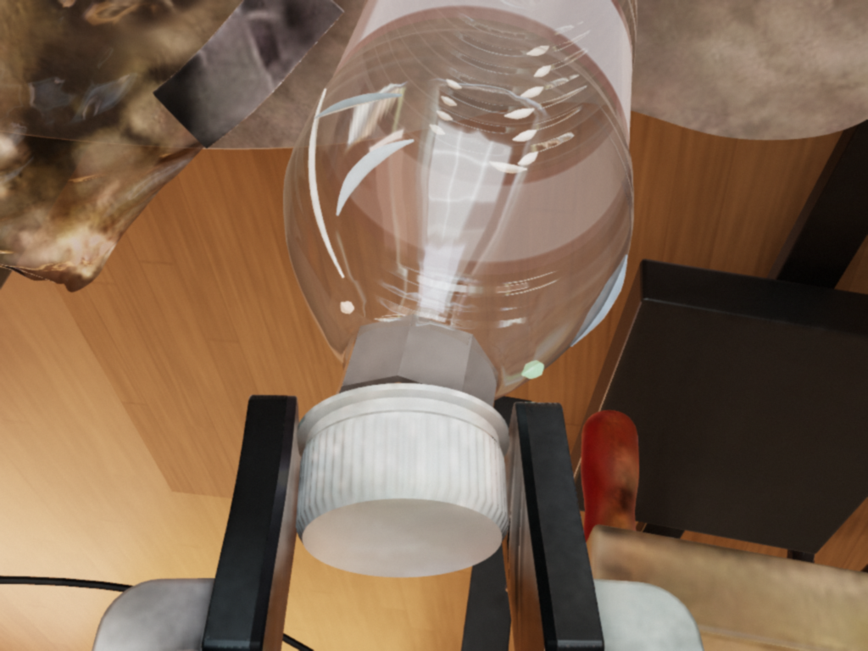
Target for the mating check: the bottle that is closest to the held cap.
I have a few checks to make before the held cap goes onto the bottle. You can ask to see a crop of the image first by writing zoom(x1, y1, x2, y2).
zoom(190, 260, 550, 620)
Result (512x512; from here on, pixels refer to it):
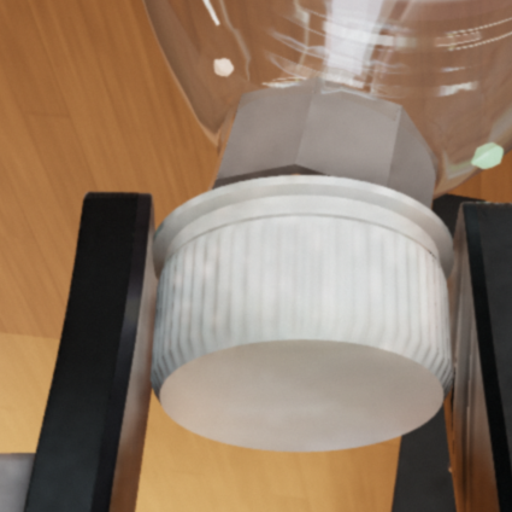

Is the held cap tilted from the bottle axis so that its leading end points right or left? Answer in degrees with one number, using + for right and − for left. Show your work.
Leading end at [303, 254]
10 mm back along its center line: [302, 345]
If it were straight, that would be at [282, 339]
The difference has a component of 20.5 px right
At about 10.36 px/mm, that's 20.5 / 10.36 = 2.0 mm
Its tail end leans asin(2.0 / 10) = 12° that way, so its leading end points left
Final answer: -12

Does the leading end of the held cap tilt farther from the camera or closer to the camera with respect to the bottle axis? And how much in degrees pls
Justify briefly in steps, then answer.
If it were straight, the held cap would be seen about 57° from end-on
It's seen about 61° from end-on
Its tail end leans 61 - 57 = 4° farther from the camera, so its leading end points closer to the camera
Final answer: closer, 4°

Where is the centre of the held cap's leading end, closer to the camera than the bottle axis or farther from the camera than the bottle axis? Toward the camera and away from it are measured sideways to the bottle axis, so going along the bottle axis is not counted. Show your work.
Leading end at [303, 254], bottle at [308, 237]
Gap along the axis ≈ 4.1 mm
Pushed straight on, it lands at [310, 222]
Its miss has a component of 15.6 px closer to the camera
Scale that way ≈ 5.42 px/mm
Offset = 15.6 / 5.42 = 2.9 mm
Final answer: closer
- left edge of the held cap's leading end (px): [151, 245]
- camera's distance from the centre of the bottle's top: 13.0 cm
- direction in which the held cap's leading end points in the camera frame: [-0.02, -0.80, 0.59]
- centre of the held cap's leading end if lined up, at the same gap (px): [301, 269]
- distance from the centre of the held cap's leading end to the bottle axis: 2.9 mm
